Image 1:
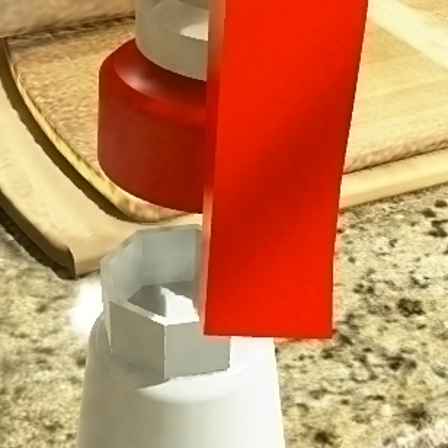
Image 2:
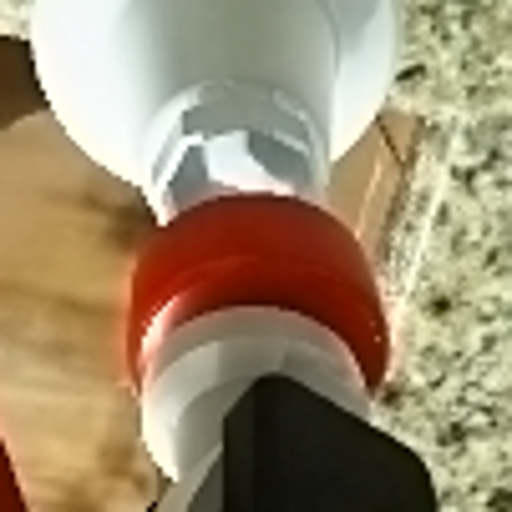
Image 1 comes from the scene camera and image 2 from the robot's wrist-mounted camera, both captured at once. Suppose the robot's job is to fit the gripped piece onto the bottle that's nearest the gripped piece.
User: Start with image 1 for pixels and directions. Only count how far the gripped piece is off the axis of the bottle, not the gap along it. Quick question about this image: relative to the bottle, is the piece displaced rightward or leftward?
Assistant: It's displaced rightward.
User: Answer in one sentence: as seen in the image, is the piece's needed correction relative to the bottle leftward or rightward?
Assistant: Its needed correction is leftward.
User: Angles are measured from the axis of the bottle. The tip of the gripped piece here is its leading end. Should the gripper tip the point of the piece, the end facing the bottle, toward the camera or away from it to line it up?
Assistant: Away from it
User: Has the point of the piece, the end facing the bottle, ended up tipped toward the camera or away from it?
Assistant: Toward the camera
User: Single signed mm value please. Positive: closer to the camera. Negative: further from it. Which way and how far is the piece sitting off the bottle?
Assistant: -3.2
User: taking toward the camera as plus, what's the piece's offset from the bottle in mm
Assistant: -3.2 mm
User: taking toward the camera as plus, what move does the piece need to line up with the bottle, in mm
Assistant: +3.2 mm
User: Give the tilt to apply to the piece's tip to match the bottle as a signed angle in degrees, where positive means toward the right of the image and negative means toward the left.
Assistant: +4°
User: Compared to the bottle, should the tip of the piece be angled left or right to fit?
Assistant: Right.
